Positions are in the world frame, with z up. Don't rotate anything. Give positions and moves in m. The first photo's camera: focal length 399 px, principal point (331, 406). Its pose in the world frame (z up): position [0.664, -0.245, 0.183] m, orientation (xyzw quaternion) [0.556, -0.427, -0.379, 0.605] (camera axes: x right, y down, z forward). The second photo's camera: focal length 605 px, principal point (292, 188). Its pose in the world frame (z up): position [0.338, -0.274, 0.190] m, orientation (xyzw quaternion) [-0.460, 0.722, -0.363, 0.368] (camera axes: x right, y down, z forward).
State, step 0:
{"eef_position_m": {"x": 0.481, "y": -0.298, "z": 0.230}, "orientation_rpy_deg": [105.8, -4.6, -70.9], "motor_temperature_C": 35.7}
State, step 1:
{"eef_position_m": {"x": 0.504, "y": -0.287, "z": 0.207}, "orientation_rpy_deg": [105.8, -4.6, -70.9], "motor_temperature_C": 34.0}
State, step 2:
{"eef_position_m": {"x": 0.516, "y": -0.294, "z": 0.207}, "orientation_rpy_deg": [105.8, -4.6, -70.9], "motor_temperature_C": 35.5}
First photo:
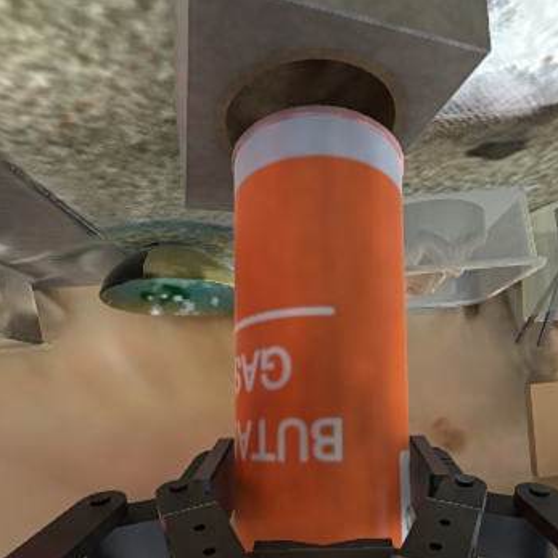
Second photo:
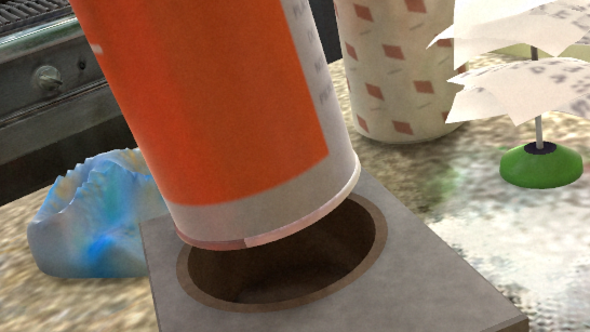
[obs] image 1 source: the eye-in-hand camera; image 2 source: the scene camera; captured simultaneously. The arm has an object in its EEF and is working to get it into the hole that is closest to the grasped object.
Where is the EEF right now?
{"x": 0.516, "y": -0.294, "z": 0.207}
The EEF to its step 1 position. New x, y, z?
{"x": 0.504, "y": -0.287, "z": 0.207}
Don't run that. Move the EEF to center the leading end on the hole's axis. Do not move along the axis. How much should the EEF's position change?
{"x": -0.003, "y": 0.000, "z": 0.000}
